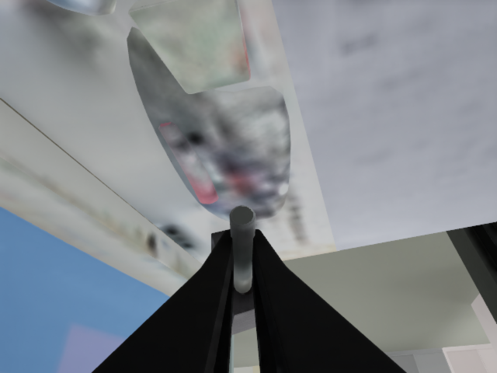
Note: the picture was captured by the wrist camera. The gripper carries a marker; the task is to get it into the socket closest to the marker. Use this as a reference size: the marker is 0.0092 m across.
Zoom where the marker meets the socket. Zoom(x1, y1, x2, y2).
zoom(190, 210, 290, 310)
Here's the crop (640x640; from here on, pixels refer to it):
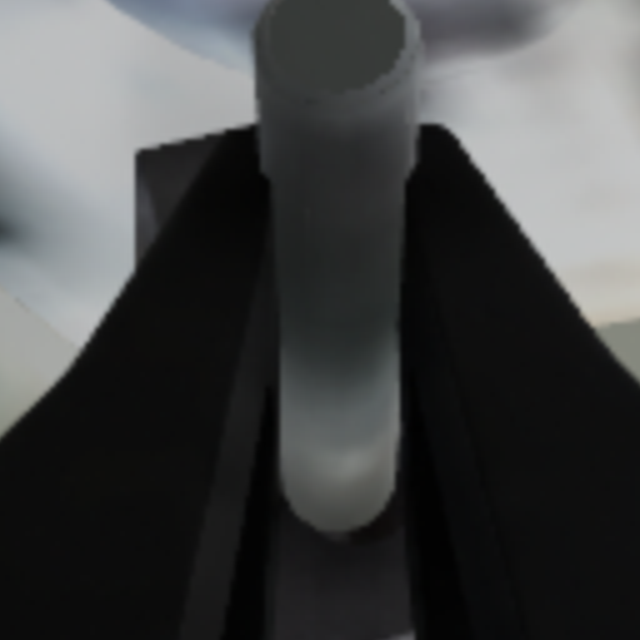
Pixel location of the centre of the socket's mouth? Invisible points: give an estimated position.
[356, 480]
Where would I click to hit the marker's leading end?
[338, 479]
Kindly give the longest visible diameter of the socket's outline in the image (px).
128 px
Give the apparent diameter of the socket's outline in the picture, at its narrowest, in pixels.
122 px
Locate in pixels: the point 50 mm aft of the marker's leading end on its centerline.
[337, 174]
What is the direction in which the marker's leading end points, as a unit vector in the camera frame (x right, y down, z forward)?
[-0.01, 0.64, 0.77]
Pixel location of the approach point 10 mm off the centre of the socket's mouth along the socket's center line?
[368, 433]
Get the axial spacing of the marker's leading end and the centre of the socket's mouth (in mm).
1 mm
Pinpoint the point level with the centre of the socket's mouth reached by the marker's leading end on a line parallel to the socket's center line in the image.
[337, 481]
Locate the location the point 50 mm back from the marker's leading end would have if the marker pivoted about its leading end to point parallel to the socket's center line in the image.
[411, 170]
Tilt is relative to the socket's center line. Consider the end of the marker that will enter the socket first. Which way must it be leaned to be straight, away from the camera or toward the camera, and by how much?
Toward the camera, 2°
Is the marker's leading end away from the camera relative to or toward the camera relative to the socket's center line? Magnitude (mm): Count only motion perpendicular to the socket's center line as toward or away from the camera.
0 mm
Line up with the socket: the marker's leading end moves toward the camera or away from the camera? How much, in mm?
0 mm
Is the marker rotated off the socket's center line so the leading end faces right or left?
right
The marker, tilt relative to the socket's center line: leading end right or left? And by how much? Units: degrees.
right, 5°
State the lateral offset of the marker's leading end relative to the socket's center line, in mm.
2 mm
